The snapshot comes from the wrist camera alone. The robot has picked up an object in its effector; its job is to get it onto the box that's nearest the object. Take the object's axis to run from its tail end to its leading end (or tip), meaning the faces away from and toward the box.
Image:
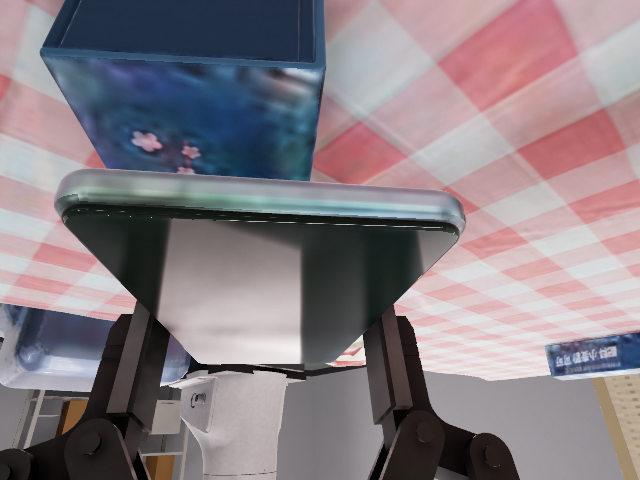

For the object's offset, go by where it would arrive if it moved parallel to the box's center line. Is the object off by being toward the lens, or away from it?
Away from the lens, 2.2 mm.
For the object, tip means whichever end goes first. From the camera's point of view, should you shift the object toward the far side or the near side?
The near side
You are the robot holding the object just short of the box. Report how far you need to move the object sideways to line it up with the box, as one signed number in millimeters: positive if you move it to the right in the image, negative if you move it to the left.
-17.4 mm
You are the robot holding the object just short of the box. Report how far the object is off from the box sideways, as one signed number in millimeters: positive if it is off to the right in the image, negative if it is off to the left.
+17.4 mm
